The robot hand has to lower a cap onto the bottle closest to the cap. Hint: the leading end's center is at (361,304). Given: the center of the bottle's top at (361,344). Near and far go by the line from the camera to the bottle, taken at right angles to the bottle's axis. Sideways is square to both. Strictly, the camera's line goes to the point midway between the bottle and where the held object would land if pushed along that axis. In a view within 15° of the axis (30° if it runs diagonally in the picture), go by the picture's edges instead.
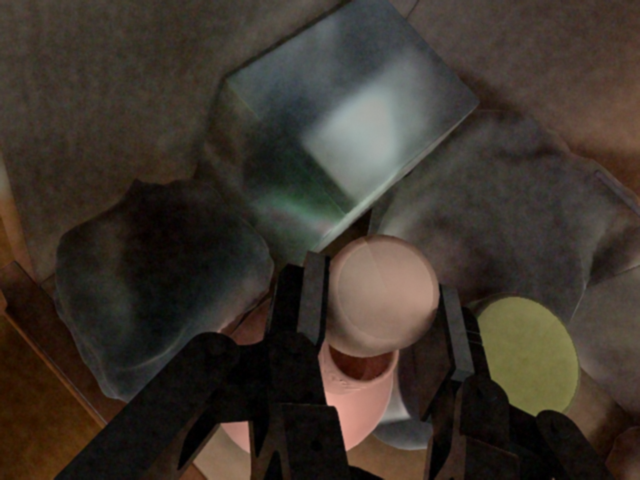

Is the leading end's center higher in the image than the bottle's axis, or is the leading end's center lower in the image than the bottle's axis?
Higher

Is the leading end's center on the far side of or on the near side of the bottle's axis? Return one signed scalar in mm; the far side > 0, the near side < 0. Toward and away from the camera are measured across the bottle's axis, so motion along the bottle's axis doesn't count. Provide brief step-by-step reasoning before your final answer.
Leading end at (361,304), bottle at (361,344)
Gap along the axis ≈ 29.8 mm
Pushed straight on, it lands at (331,324)
Its miss has a component of 16.3 px to the near side
Scale that way ≈ 2.52 px/mm
Offset = 16.3 / 2.52 = 6.5 mm
Final answer: -6.5

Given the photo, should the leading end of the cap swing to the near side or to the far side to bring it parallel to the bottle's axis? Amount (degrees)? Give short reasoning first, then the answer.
If it were straight, the cap would be seen about 27° from end-on
It's seen about 17° from end-on
Its back end leans 27 - 17 = 10° to the near side, so its leading end points to the far side
Final answer: 10° to the near side
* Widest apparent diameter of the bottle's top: 83 px
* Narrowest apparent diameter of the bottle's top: 74 px
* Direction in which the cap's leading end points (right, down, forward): [-0.18, 0.24, 0.95]
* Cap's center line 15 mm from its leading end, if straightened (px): (380,291)
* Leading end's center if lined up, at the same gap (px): (396,326)
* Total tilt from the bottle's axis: 10°
